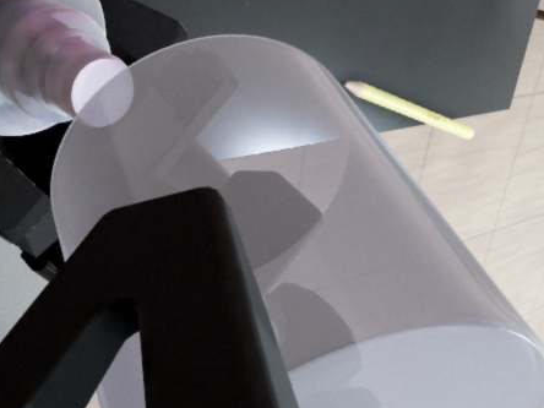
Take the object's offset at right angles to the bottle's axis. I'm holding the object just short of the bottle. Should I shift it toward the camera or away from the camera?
I should shift it toward the camera.

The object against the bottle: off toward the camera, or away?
away

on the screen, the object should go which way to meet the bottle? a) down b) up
b

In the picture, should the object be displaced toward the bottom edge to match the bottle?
No

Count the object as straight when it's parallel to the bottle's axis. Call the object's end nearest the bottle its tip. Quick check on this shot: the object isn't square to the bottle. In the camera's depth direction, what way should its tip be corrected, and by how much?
Toward the camera, 6.8°

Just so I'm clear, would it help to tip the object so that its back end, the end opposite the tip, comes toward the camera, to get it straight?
No

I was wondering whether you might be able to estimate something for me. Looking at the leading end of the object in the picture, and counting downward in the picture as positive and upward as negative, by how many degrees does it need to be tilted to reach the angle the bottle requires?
+20.2°

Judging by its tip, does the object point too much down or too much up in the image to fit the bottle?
up
